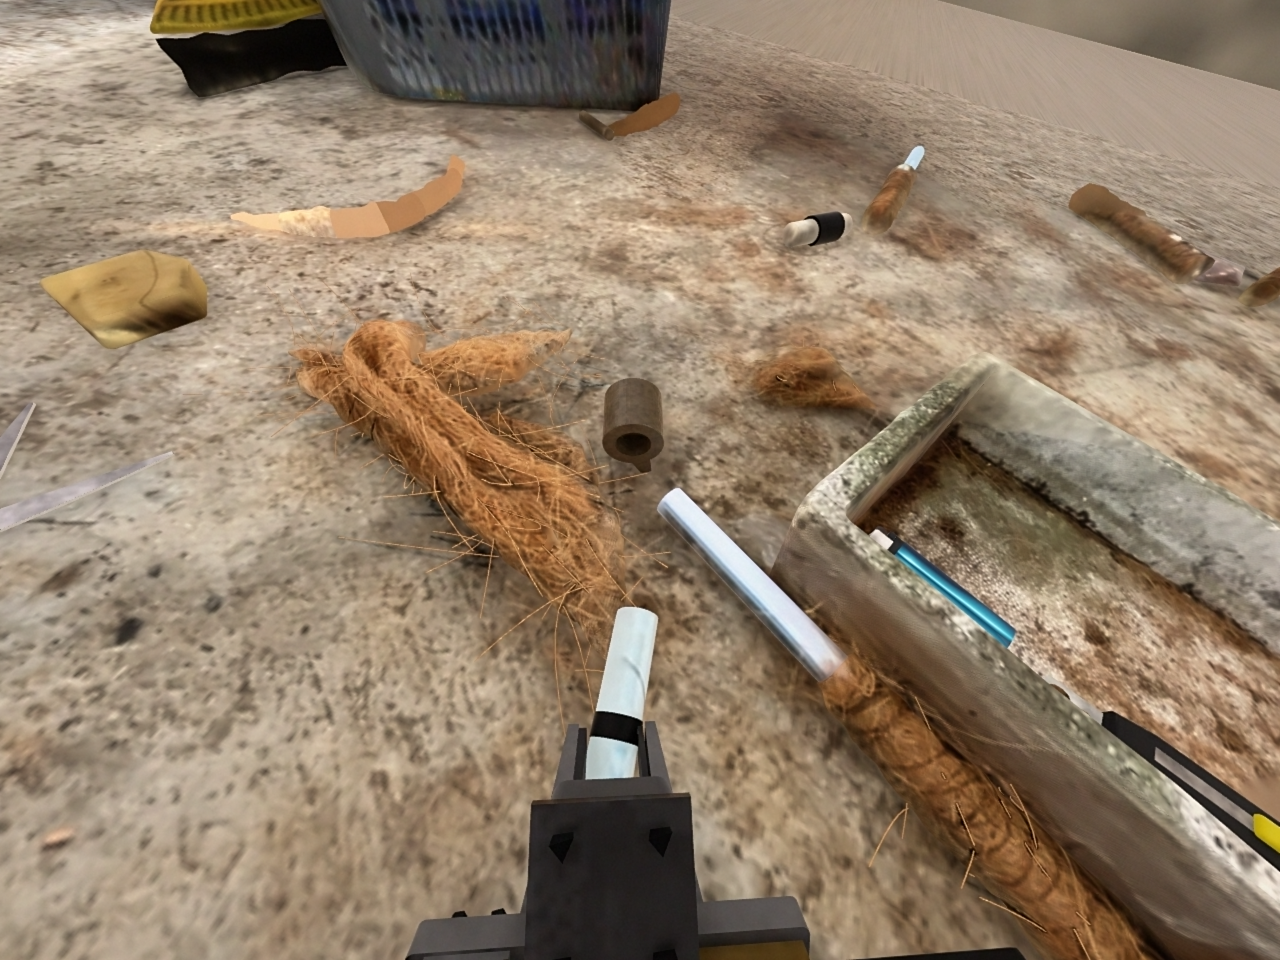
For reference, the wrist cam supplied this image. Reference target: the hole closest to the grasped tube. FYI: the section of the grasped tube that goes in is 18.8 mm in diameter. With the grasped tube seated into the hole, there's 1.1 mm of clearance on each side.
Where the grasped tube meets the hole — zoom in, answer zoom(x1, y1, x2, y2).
zoom(410, 310, 860, 760)
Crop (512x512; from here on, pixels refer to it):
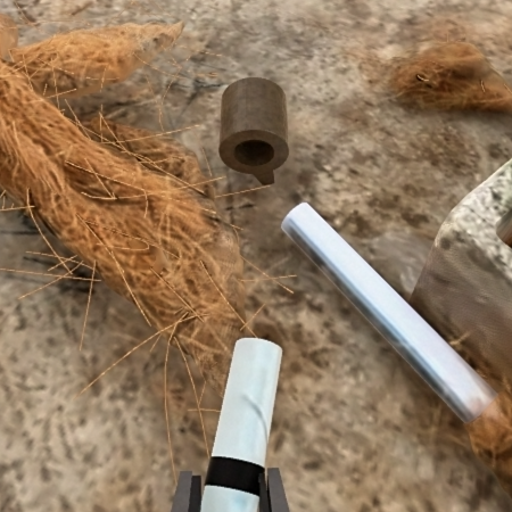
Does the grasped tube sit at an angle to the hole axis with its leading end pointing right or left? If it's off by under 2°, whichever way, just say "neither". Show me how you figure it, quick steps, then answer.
Leading end at (259, 346)
50 mm back along its center line: (233, 488)
If it were straight, that would be at (260, 491)
The difference has a component of 27.1 px left
At about 2.93 px/mm, that's 27.1 / 2.93 = 9.2 mm
Its rear end leans asin(9.2 / 50) = 11° that way, so its leading end points right
=> right
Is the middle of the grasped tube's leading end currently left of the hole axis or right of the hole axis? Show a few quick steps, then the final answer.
Leading end at (259, 346), hole at (254, 153)
Gap along the axis ≈ 100.1 mm
Pushed straight in, it lands at (257, 153)
Its miss has a component of 3.8 px right
Scale that way ≈ 1.95 px/mm
Offset = 3.8 / 1.95 = 1.9 mm
=> right
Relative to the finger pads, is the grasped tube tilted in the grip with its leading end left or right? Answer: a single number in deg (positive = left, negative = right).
-13
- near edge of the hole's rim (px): (253, 139)
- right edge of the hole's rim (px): (274, 153)
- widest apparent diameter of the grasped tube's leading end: 47 px
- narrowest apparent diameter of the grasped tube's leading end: 16 px
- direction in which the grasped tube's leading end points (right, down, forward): [0.18, -0.79, 0.58]
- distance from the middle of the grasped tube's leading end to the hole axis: 2.0 mm
